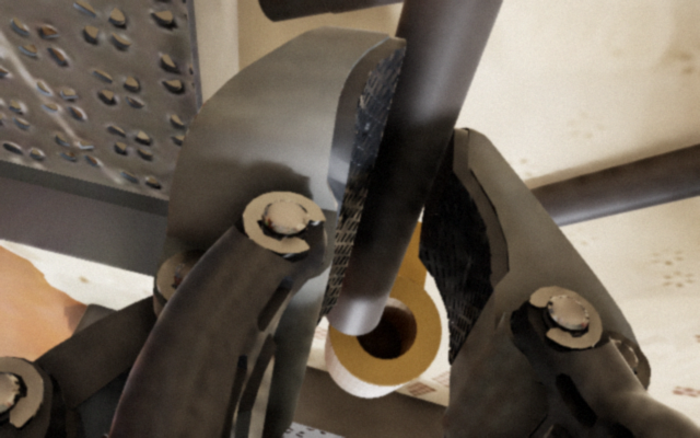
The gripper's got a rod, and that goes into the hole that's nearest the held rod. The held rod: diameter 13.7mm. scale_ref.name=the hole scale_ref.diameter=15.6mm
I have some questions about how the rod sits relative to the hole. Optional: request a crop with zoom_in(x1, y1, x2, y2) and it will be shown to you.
zoom_in(210, 160, 440, 390)
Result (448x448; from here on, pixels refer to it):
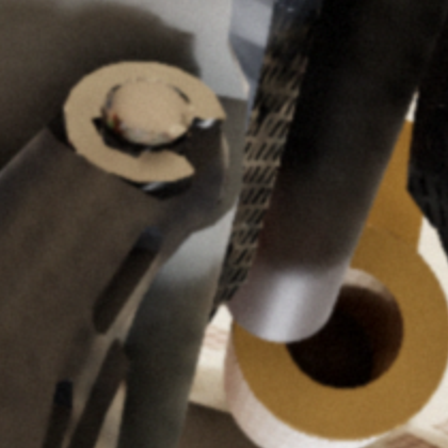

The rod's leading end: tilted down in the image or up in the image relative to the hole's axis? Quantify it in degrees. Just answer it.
down, 22 degrees

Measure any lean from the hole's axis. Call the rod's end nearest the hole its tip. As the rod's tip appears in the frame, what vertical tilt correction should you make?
Tip tilted up

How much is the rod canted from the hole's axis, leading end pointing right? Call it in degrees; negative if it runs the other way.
-7

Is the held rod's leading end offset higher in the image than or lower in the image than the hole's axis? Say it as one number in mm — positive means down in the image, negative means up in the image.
-2.6

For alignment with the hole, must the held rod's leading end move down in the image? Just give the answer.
yes
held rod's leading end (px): [277, 295]
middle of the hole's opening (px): [343, 327]
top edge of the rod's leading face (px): [273, 248]
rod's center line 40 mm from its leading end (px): [347, 77]
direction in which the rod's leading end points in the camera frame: [-0.17, 0.65, 0.74]

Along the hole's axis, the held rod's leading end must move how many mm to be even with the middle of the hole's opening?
Can't tell exactly when looking along the axis: probably 0 to 16 mm. A look from the side would settle it.
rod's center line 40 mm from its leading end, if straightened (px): [304, 218]
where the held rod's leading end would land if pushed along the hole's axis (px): [273, 306]
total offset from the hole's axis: 9.4 mm
